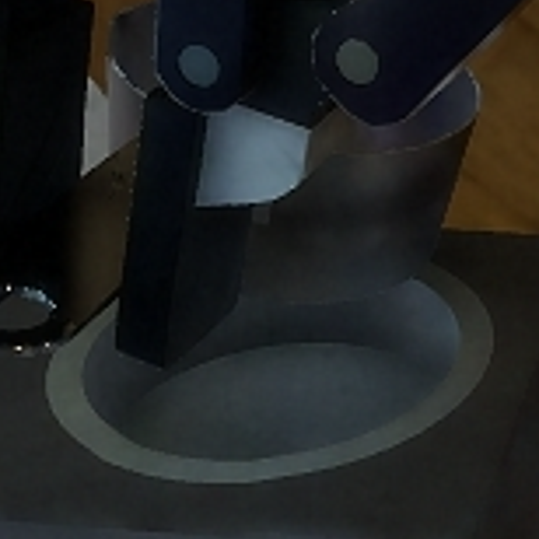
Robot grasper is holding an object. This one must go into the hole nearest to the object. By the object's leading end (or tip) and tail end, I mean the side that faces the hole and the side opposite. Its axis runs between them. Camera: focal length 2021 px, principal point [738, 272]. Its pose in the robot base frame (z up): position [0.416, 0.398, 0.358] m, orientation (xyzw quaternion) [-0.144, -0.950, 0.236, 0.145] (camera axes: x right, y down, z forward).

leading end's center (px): [275, 220]
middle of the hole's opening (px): [273, 351]
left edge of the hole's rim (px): [80, 378]
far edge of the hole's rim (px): [261, 260]
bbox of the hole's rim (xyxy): [83, 257, 460, 460]
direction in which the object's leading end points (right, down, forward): [-0.24, 0.85, 0.47]
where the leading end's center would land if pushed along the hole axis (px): [281, 263]

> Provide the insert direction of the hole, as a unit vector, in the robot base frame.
[0.00, 0.52, -0.86]

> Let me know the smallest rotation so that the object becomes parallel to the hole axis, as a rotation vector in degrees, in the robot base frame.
[4, 11, 7]

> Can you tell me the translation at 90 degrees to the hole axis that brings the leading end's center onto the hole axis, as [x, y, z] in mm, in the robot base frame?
[6.9, 21.6, 13.1]

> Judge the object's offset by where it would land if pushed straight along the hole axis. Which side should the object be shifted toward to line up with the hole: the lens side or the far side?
the lens side

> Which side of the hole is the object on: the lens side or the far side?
the far side

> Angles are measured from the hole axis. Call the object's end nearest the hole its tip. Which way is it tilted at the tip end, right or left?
left

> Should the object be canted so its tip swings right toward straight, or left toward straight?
Right
